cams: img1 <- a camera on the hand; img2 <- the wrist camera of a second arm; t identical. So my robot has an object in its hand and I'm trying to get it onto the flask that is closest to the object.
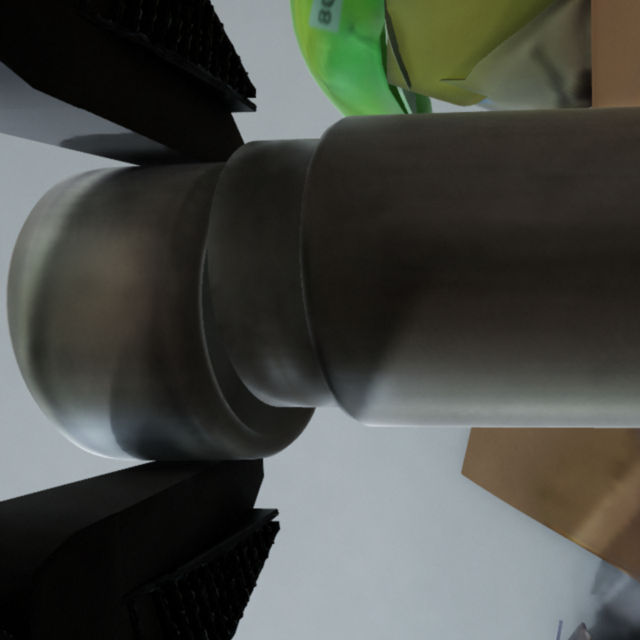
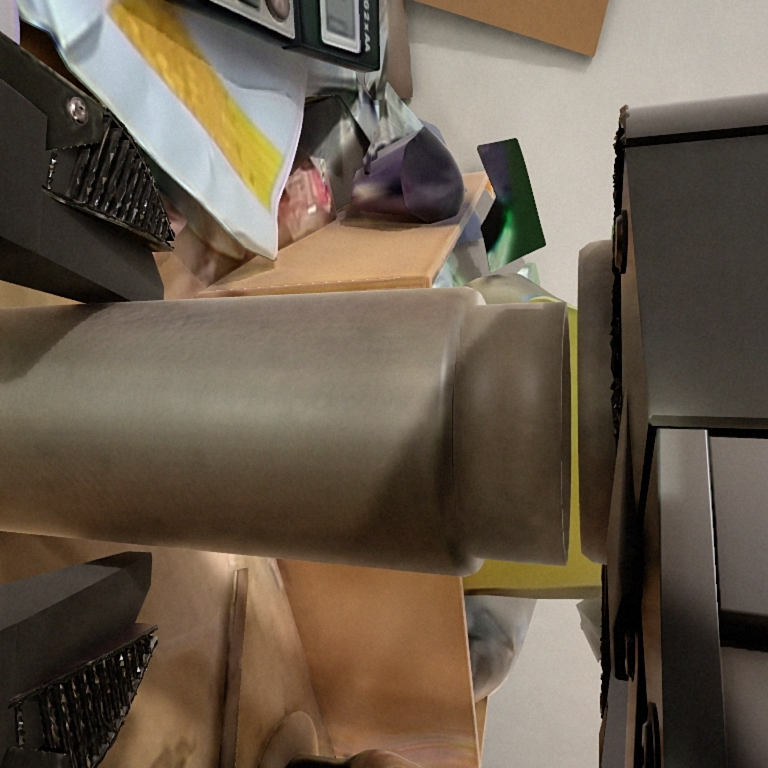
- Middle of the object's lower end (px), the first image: (273, 313)
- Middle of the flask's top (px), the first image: (277, 277)
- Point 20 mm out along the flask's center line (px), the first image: (186, 279)
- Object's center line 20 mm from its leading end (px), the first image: (184, 314)
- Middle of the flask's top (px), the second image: (567, 434)
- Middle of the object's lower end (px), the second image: (581, 401)
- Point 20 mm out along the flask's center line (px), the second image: (673, 436)
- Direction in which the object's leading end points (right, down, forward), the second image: [-0.95, 0.01, 0.32]
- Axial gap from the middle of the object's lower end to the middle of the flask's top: 2.8 mm
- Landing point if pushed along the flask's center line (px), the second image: (566, 400)
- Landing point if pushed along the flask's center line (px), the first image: (285, 312)
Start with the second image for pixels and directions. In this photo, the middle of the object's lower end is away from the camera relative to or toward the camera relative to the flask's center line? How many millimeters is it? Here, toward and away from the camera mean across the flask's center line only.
3.9 mm toward
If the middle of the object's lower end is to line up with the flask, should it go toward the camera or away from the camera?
Away
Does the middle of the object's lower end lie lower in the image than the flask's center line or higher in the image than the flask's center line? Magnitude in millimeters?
6.8 mm higher
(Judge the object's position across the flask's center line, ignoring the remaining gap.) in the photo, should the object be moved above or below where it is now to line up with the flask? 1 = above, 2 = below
2
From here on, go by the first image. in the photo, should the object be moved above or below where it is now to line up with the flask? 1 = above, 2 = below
1
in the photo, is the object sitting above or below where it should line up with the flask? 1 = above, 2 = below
2
